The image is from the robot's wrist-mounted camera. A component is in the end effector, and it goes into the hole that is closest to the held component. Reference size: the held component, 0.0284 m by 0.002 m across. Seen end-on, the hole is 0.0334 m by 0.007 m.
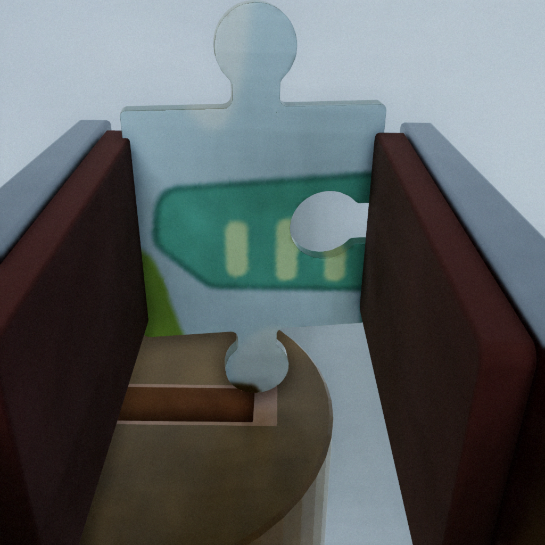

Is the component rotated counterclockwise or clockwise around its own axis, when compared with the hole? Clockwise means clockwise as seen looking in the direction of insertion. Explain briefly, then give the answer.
Across its leading end, its midline runs from [233, 390] to [279, 386]
Matched to the hole, that would run from [233, 387] to [280, 388]
So it's rolled about 8° counterclockwise
So: counterclockwise
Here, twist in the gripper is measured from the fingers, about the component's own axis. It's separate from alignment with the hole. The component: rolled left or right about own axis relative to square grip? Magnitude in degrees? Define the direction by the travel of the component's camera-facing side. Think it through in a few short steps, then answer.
Across its leading end, its midline runs from [233, 390] to [279, 386]
Square in the fingers, that would run from [233, 388] to [280, 388]
So it's rolled about 7° right
So: right, 7°
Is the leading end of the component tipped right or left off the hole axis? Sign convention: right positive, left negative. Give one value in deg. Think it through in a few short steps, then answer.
Leading end at [256, 388]
30 mm back along its center line: [255, 181]
If it were straight, that would be at [254, 182]
The difference has a component of 1.2 px right
At about 8.76 px/mm, that's 1.2 / 8.76 = 0.1 mm
Its back end leans asin(0.1 / 30) = 0° that way
So: 0
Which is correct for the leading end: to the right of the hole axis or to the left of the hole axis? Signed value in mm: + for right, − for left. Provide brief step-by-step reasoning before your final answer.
Leading end at [256, 388], hole at [133, 403]
Gap along the axis ≈ 2.4 mm
Pushed straight in, it lands at [256, 401]
Its miss has a component of 123.5 px right
Scale that way ≈ 7.3 px/mm
Offset = 123.5 / 7.3 = 16.9 mm
So: 16.9
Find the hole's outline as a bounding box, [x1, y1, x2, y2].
[3, 385, 254, 422]
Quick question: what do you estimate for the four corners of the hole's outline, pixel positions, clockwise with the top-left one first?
[21, 385], [254, 388], [252, 422], [3, 419]
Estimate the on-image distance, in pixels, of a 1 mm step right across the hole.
7.4
